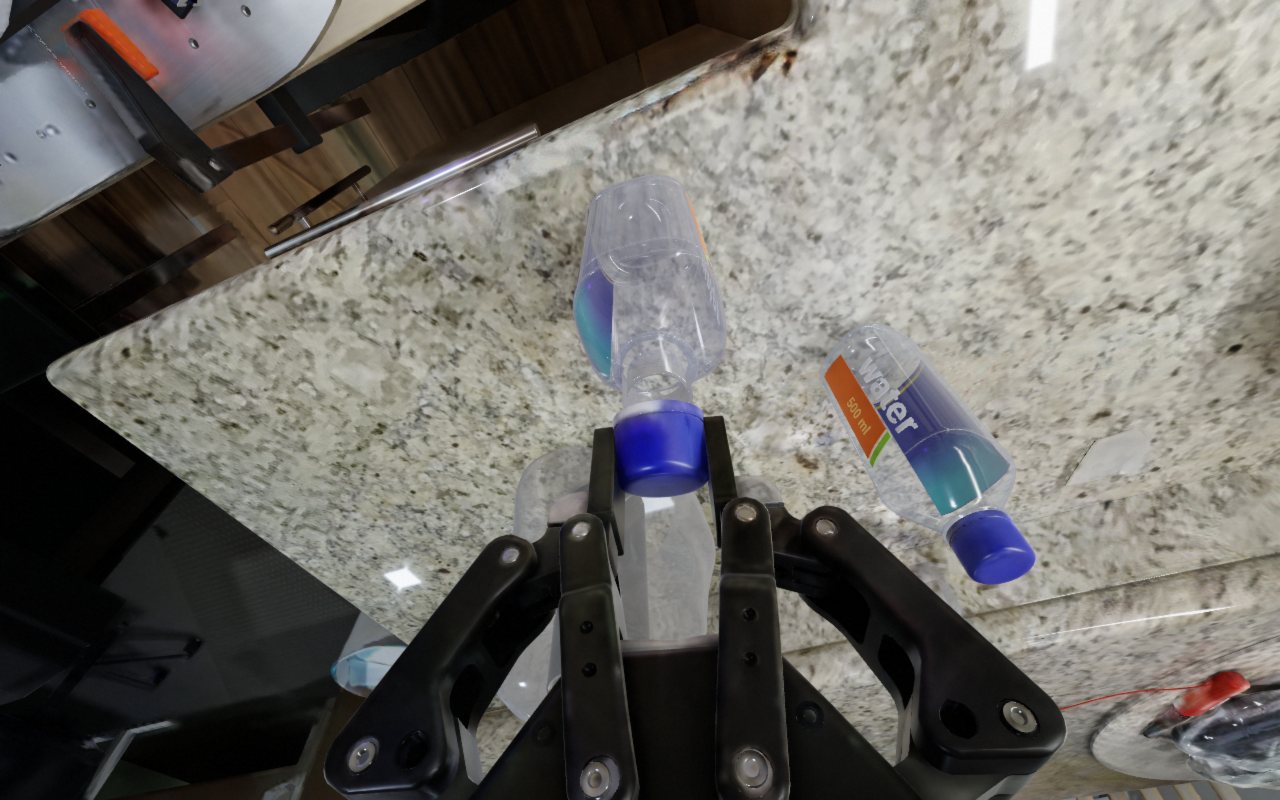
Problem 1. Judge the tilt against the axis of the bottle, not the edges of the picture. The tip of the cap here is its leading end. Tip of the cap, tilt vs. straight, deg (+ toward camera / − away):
25°
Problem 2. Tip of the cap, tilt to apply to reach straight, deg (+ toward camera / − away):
-25°
